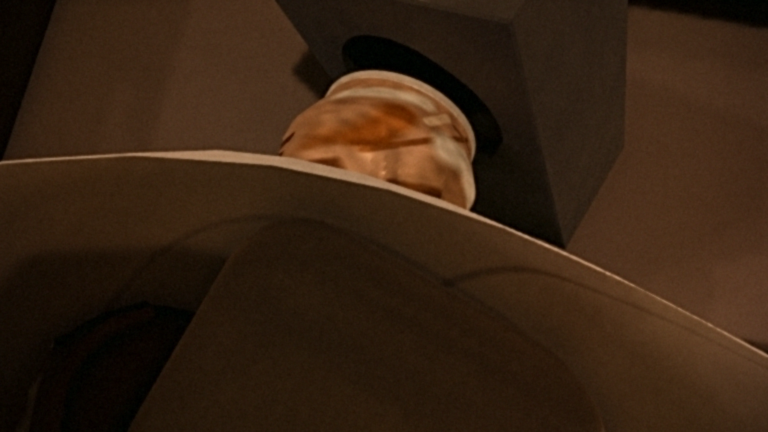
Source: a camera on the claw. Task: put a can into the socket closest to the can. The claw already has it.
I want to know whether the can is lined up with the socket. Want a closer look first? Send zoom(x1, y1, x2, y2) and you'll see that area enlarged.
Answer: zoom(250, 0, 570, 320)
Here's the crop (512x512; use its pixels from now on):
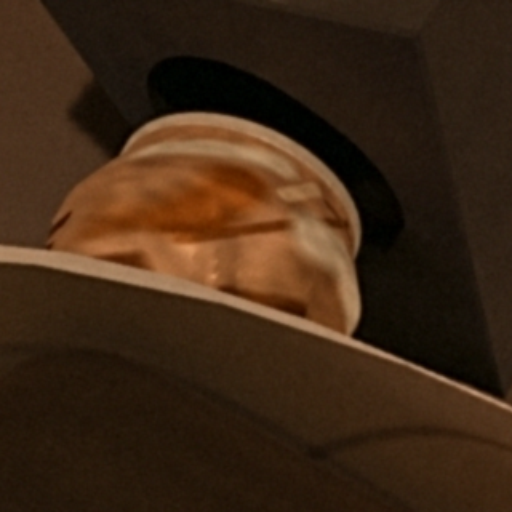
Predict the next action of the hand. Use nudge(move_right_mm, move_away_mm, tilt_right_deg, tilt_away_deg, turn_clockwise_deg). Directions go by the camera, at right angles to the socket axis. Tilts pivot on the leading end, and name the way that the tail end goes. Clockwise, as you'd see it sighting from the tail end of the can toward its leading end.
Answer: nudge(0.9, 3.2, -8, 19, 0)
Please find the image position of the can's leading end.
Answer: (237, 209)
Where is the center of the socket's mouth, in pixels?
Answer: (271, 165)
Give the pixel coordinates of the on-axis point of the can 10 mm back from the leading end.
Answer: (222, 244)
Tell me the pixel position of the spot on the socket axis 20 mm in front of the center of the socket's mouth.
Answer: (223, 237)
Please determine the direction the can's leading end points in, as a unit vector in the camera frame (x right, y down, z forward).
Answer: [0.34, -0.82, 0.46]
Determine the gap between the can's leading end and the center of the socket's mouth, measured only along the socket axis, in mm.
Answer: 14
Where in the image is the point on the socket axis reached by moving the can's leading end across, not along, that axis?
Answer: (238, 215)
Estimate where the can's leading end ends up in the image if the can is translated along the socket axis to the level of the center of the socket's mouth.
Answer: (271, 158)
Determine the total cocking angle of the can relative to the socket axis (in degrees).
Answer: 20.5
